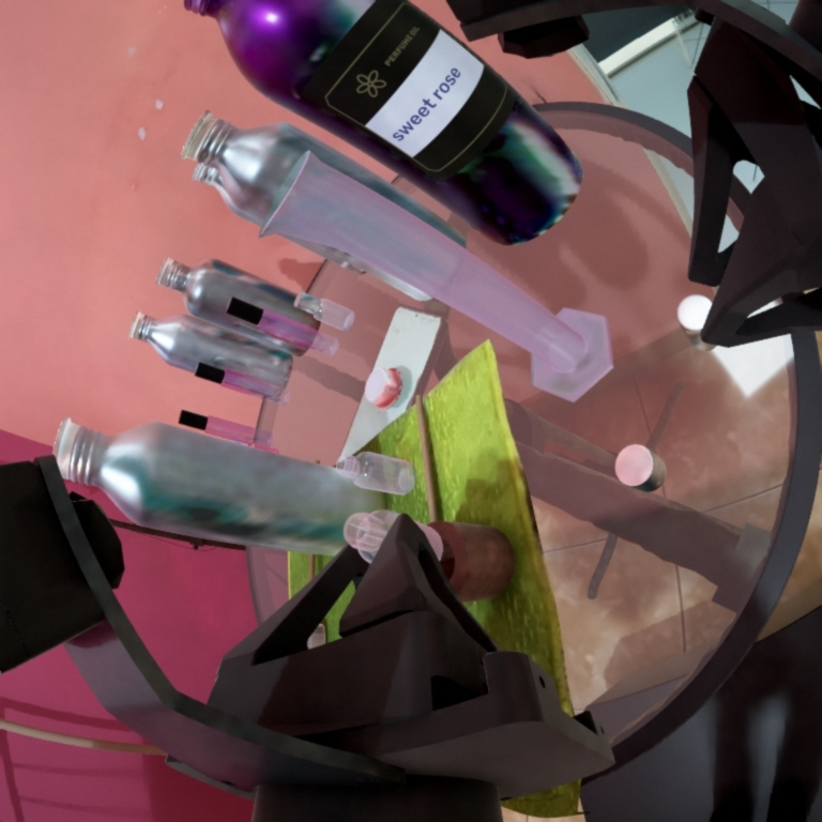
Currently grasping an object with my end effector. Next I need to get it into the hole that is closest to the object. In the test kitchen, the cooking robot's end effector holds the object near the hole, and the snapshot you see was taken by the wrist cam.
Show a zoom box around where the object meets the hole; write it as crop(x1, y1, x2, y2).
crop(280, 450, 510, 680)
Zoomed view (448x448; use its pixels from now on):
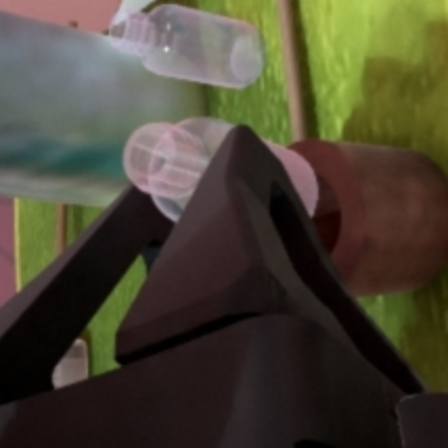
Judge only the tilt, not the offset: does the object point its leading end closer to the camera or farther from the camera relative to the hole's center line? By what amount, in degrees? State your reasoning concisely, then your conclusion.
If it were straight, the object would be seen about 48° from end-on
It's seen about 28° from end-on
Its back end leans 48 - 28 = 20° closer to the camera, so its leading end points farther from the camera
=> 20° farther
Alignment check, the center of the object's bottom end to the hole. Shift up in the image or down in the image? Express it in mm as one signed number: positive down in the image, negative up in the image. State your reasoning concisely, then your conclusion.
Leading end at (276, 196), hole at (303, 220)
Gap along the axis ≈ 6.7 mm
Pushed straight in, it lands at (297, 197)
Its miss has a component of 22.1 px up in the image
Scale that way ≈ 4.02 px/mm
Offset = 22.1 / 4.02 = 5.5 mm
=> 5.5
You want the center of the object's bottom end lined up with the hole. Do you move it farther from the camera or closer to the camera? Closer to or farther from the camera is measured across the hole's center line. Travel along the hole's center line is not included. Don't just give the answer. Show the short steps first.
Leading end at (276, 196), hole at (303, 220)
Gap along the axis ≈ 6.7 mm
Pushed straight in, it lands at (297, 197)
Its miss has a component of 7.7 px farther from the camera
Scale that way ≈ 2.88 px/mm
Offset = 7.7 / 2.88 = 2.7 mm
=> Closer
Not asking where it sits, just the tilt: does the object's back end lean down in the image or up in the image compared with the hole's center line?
Up
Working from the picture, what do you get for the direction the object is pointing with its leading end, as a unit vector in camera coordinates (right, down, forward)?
[0.48, 0.43, 0.76]
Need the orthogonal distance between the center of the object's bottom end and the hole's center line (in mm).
6.1
